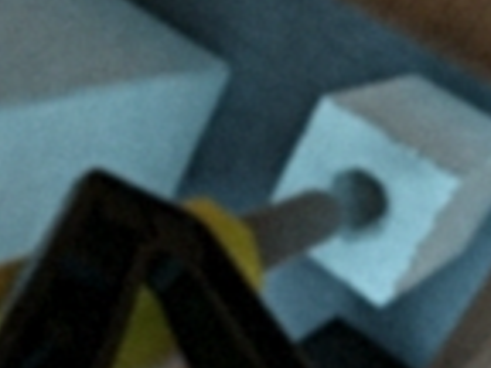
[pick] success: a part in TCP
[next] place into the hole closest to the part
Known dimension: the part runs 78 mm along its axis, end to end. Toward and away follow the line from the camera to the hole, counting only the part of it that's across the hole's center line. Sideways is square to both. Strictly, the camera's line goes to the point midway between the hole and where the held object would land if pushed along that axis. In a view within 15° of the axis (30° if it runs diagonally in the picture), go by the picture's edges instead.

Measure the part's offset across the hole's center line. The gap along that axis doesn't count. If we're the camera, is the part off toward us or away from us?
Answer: toward us
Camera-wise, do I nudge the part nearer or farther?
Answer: farther
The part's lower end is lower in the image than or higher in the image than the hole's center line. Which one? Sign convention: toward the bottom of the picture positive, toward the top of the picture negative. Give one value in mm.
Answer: 0
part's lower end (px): [330, 209]
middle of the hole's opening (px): [352, 201]
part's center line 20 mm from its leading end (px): [266, 238]
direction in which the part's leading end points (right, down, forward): [0.61, -0.15, 0.78]
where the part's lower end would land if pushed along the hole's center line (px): [361, 195]
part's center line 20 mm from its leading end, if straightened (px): [267, 238]
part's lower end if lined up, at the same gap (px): [322, 215]
